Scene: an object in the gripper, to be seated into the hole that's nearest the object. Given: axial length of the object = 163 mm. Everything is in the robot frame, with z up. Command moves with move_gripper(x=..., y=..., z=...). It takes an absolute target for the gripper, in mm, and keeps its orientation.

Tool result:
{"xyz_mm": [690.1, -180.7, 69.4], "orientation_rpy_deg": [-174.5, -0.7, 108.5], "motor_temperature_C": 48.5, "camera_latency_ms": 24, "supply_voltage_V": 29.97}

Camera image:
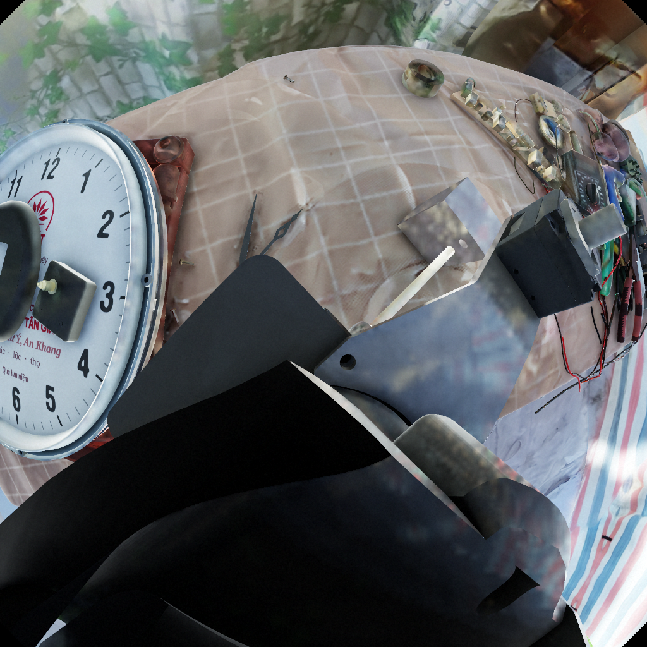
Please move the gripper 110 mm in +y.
move_gripper(x=690.1, y=-70.7, z=69.4)
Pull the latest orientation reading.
[-174.5, -0.7, 108.5]
